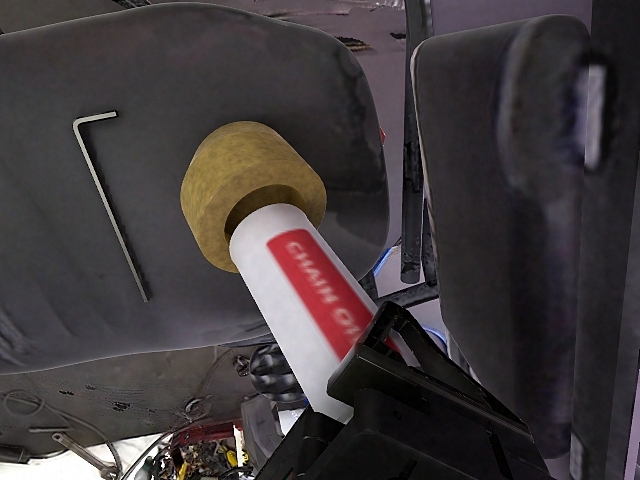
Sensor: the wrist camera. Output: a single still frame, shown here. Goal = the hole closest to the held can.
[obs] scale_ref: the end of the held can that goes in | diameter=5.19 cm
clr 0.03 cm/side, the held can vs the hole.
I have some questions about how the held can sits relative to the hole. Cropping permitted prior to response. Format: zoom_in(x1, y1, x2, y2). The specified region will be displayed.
zoom_in(200, 110, 440, 350)
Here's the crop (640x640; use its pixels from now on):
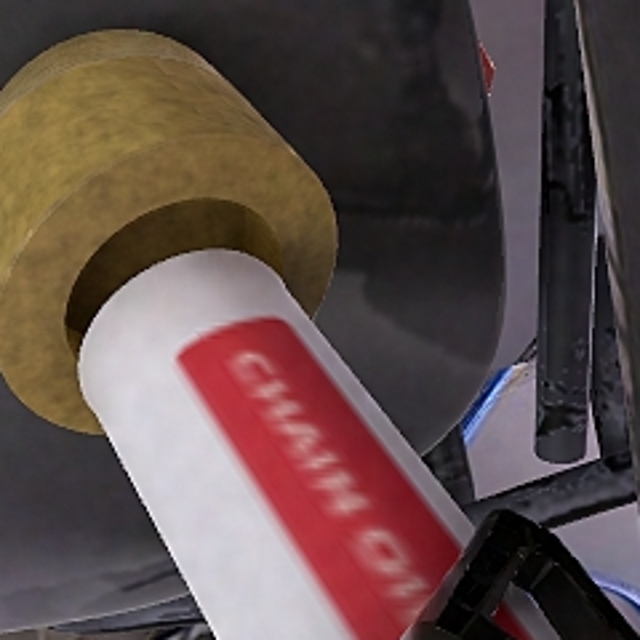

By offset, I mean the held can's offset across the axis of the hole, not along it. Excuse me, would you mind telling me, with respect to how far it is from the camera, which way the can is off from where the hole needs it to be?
Too far from the camera

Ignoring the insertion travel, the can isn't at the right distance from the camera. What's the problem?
It's too far from the camera.
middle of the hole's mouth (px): (178, 299)
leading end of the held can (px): (185, 341)
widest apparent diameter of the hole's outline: 236 px
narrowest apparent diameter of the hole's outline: 167 px
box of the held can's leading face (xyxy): [76, 247, 285, 425]
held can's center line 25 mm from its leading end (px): (233, 413)
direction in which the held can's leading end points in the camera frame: [-0.49, -0.62, 0.61]
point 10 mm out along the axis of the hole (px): (197, 326)
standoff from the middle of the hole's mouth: 3 mm
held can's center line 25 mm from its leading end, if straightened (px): (233, 413)
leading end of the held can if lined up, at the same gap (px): (185, 308)
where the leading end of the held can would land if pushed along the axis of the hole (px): (179, 332)
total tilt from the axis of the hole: 1°
